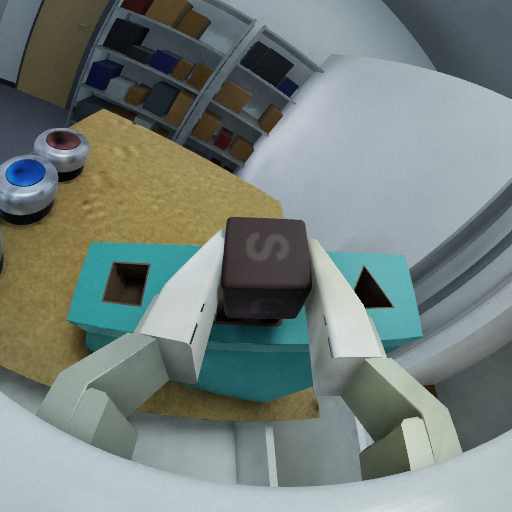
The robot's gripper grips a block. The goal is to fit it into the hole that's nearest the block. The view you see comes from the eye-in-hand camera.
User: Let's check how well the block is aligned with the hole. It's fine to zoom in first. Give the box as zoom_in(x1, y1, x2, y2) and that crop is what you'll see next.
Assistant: zoom_in(170, 220, 330, 380)
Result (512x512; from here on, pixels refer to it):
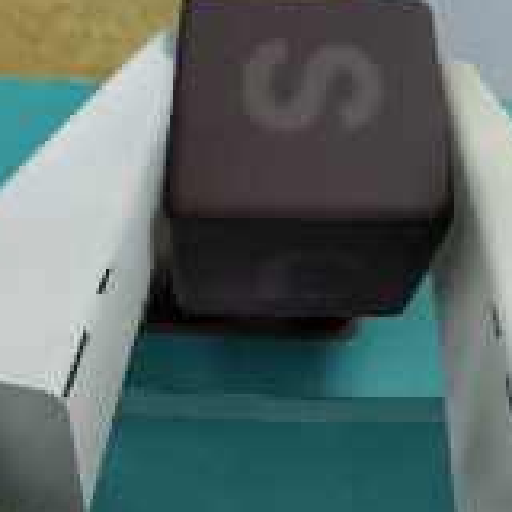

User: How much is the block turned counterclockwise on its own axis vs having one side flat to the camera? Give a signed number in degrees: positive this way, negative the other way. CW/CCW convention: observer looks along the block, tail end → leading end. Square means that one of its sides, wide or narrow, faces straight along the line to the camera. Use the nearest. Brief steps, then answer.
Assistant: Across its leading end, its midline runs from [184, 213] to [398, 219]
Square to the camera, that would run from [186, 199] to [398, 233]
So it's rolled about 8° counterclockwise
Final answer: 8

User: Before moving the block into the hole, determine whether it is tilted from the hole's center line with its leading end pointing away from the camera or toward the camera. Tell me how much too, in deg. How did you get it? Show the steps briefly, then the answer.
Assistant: If it were straight, the block would be seen about 23° from end-on
It's seen about 27° from end-on
Its tail end leans 27 - 23 = 4° away from the camera, so its leading end points toward the camera
Final answer: Toward, 4°

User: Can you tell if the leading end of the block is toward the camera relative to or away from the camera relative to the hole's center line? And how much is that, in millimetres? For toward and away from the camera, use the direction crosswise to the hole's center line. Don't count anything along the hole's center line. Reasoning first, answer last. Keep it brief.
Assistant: Leading end at [292, 217], hole at [244, 226]
Gap along the axis ≈ 11.6 mm
Pushed straight in, it lands at [288, 245]
Its miss has a component of 15.9 px toward the camera
Scale that way ≈ 5.81 px/mm
Offset = 15.9 / 5.81 = 2.7 mm
Final answer: Toward, 2.7 mm

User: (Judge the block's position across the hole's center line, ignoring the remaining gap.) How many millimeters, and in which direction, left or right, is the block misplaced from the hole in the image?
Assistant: 7.1 mm, right

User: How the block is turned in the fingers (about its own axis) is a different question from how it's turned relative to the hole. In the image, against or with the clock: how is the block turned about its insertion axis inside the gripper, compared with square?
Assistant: against the clock

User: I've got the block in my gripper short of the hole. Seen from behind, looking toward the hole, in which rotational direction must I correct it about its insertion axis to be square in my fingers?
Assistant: Clockwise

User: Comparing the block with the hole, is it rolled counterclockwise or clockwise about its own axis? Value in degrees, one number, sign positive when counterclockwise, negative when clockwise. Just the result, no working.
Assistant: 1
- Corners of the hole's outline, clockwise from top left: [150, 130], [347, 138], [350, 331], [130, 321]
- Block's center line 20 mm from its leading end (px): [303, 145]
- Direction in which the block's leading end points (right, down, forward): [-0.05, 0.56, 0.83]
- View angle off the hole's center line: 22°
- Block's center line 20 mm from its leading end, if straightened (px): [301, 153]
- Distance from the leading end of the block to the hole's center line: 7.7 mm
